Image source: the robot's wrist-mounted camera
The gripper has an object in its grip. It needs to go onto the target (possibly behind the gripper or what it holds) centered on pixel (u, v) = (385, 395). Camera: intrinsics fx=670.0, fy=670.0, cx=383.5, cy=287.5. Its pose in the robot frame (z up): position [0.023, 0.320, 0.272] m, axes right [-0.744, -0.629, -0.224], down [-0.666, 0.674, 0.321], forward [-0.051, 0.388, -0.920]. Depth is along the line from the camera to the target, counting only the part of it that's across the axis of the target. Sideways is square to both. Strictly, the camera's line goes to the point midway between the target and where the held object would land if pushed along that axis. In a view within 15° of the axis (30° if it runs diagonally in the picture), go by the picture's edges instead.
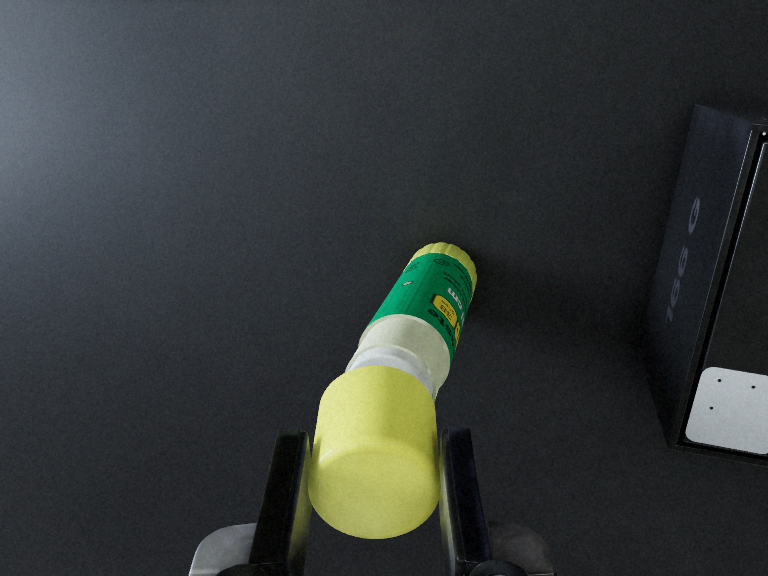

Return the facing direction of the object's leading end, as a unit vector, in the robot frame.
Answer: [0.25, 0.03, -0.97]
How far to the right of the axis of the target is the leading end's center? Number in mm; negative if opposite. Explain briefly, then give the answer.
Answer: Leading end at [377, 413], target at [385, 395]
Gap along the axis ≈ 9.9 mm
Pushed straight on, it lands at [385, 396]
Its miss has a component of 0.3 px right
Scale that way ≈ 3.6 px/mm
Offset = 0.3 / 3.6 = 0.1 mm
Answer: +0.1
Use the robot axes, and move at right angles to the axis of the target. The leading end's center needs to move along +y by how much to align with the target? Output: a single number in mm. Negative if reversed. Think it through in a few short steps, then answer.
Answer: Move right ≈ -0.1 mm, along [-0.95, -0.31, 0.00]
Move to the far side ≈ -0.1 mm, along [-0.31, 0.95, 0.00]
y: -0.1 × -0.31 + -0.1 × 0.95 = -0.1 mm
Answer: -0.1
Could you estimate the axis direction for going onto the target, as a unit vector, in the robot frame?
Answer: [0.00, 0.00, -1.00]
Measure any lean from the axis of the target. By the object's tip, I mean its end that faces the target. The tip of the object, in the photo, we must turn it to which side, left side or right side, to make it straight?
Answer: right
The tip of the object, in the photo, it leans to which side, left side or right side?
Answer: left
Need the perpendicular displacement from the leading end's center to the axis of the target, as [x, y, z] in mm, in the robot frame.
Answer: [0.1, 0.0, 0.0]
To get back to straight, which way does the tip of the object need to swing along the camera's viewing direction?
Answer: Away from the camera
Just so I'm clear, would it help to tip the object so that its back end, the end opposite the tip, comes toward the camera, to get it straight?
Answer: Yes
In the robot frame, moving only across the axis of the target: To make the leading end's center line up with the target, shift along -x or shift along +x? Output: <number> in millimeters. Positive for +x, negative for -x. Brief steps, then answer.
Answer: Move right ≈ -0.1 mm, along [-0.95, -0.31, 0.00]
Move to the far side ≈ -0.1 mm, along [-0.31, 0.95, 0.00]
x: -0.1 × -0.95 + -0.1 × -0.31 = 0.1 mm
Answer: +0.1
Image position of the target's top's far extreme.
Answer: [369, 430]
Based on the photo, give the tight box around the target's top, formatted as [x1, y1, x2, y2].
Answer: [342, 354, 429, 435]
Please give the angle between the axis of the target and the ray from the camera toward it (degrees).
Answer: 31°
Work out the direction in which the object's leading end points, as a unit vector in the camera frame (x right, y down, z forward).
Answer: [0.02, -0.46, 0.89]
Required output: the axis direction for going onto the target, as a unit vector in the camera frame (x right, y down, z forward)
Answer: [0.22, -0.32, 0.92]
